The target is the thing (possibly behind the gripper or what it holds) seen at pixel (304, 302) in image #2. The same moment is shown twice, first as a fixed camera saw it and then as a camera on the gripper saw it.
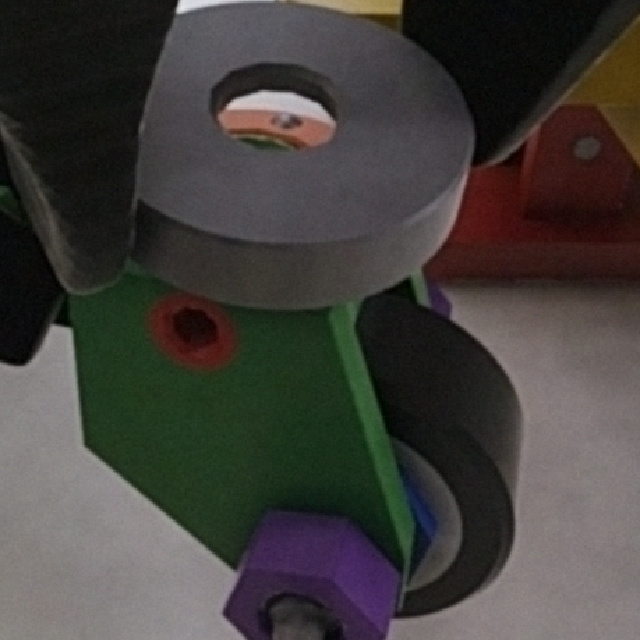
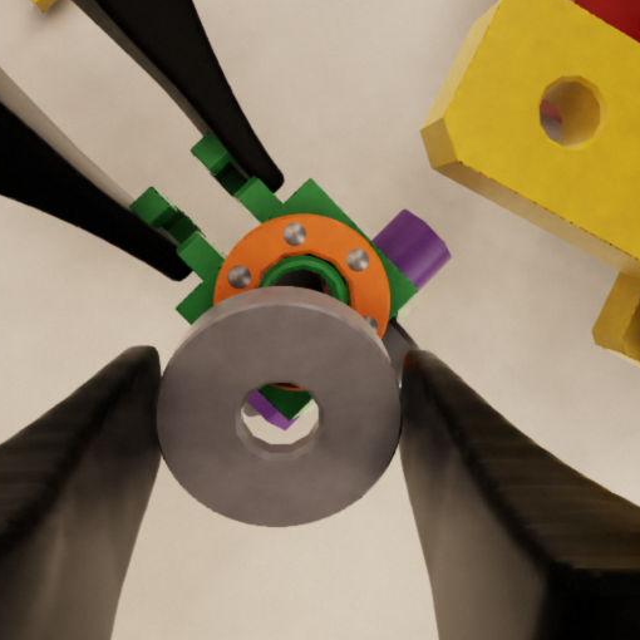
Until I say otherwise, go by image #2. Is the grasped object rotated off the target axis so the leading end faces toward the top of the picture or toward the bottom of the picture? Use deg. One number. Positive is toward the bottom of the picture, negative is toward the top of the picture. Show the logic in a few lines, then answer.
Leading end at (281, 394)
10 mm back along its center line: (280, 419)
If it were straight, that would be at (284, 408)
The difference has a component of 11.6 px toward the bottom of the picture
At about 5.3 px/mm, that's 11.6 / 5.3 = 2.2 mm
Its back end leans asin(2.2 / 10) = 13° that way, so its leading end points toward the top of the picture
So: -13
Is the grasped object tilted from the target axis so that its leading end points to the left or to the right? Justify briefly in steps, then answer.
Leading end at (281, 394)
10 mm back along its center line: (280, 419)
If it were straight, that would be at (284, 408)
The difference has a component of 4.0 px to the left
At about 5.3 px/mm, that's 4.0 / 5.3 = 0.8 mm
Its back end leans asin(0.8 / 10) = 5° that way, so its leading end points to the right
So: right
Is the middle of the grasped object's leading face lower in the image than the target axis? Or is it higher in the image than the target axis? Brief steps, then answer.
Leading end at (281, 394), target at (304, 302)
Gap along the axis ≈ 8.7 mm
Pushed straight on, it lands at (279, 384)
Its miss has a component of 80.9 px toward the bottom of the picture
Scale that way ≈ 4.51 px/mm
Offset = 80.9 / 4.51 = 17.9 mm
So: lower
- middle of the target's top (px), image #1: (246, 158)
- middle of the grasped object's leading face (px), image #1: (273, 168)
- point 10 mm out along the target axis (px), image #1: (247, 97)
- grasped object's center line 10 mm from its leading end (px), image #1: (278, 107)
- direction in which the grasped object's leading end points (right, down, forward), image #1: [-0.06, 0.73, 0.68]
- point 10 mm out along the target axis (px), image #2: (309, 307)
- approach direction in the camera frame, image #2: [-0.14, 0.01, 0.99]
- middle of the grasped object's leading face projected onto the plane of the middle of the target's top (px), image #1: (271, 226)
